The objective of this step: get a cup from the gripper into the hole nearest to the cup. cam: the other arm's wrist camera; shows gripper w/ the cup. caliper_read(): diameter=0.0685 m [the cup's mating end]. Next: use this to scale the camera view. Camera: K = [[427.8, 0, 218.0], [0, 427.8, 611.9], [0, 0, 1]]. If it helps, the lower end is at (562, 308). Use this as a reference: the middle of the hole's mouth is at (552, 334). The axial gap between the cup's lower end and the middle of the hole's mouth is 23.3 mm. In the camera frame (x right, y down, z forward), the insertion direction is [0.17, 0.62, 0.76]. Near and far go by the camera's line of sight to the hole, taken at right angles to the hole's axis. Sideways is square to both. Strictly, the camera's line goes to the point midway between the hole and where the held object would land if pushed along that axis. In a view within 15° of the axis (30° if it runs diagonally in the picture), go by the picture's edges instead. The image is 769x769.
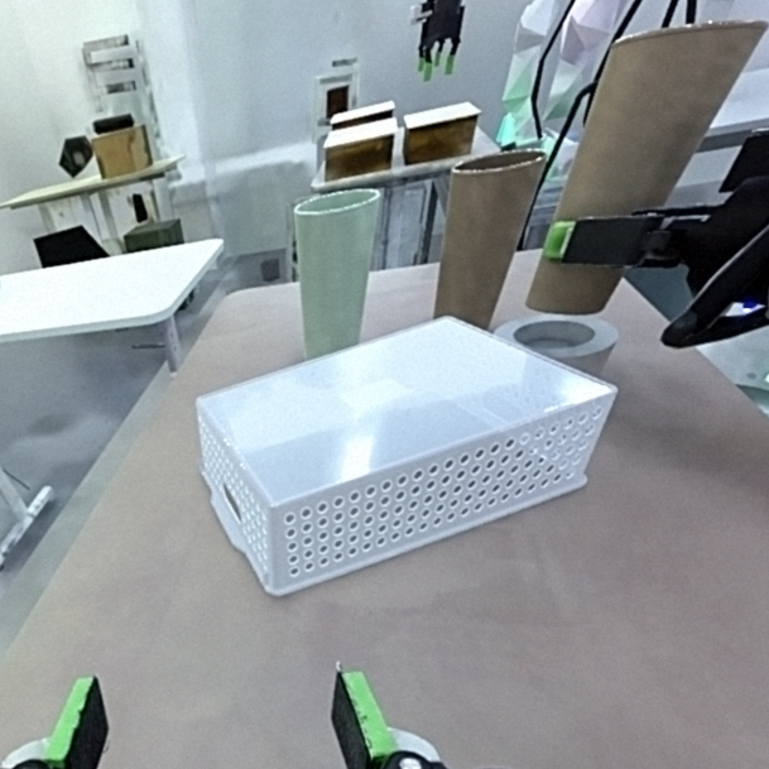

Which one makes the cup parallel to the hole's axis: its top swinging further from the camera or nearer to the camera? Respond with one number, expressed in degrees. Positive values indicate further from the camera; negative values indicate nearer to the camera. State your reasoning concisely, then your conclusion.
If it were straight, the cup would be seen about 72° from end-on
It's seen about 81° from end-on
Its top leans 81 - 72 = 9° further from the camera, so its lower end points nearer to the camera
Answer: -9
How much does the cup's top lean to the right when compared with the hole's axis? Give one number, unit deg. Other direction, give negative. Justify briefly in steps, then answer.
Lower end at (562, 308)
50 mm back along its center line: (592, 240)
If it were straight, that would be at (587, 242)
The difference has a component of 4.9 px to the right
At about 1.38 px/mm, that's 4.9 / 1.38 = 3.6 mm
Its top leans asin(3.6 / 50) = 4° that way, so its lower end points to the left
Answer: +4
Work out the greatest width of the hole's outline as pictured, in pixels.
82 px
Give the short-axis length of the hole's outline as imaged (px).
28 px
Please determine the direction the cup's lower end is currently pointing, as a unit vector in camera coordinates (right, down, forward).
[0.03, 0.70, 0.71]
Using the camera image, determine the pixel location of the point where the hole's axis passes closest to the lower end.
(563, 307)
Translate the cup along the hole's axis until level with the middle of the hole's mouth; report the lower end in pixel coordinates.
(551, 335)
